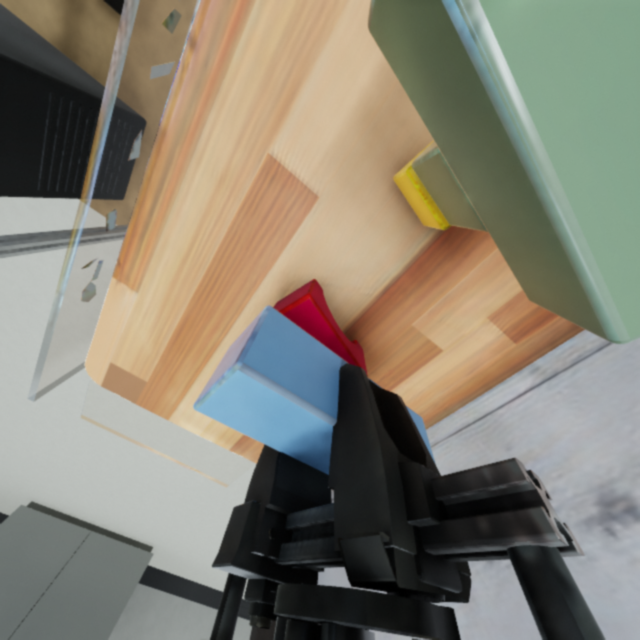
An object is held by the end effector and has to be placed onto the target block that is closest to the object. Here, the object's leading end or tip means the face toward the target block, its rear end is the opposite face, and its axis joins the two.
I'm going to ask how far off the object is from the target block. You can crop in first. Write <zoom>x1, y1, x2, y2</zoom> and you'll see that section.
<zoom>170, 260, 430, 520</zoom>
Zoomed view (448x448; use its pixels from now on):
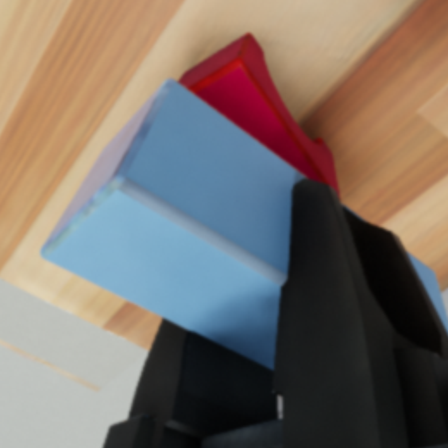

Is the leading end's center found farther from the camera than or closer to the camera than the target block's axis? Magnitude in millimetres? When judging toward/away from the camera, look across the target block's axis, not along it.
closer, 1 mm

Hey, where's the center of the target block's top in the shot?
(253, 158)

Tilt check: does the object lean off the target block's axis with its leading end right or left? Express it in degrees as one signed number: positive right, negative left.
+0.4

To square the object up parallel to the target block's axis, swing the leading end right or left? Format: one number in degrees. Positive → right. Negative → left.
-0.4

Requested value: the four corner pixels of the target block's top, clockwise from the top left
(156, 108), (240, 57), (343, 204), (264, 238)

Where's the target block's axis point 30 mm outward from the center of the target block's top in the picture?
(242, 228)

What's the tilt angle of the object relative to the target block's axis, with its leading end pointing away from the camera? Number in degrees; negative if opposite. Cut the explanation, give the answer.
-8.8

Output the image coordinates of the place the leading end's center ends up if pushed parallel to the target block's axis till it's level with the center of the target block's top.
(283, 159)

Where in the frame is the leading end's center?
(281, 213)

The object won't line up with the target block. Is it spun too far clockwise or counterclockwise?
It's spun 14.3° too far counterclockwise.

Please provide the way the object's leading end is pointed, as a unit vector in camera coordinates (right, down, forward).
[0.10, -0.58, 0.81]
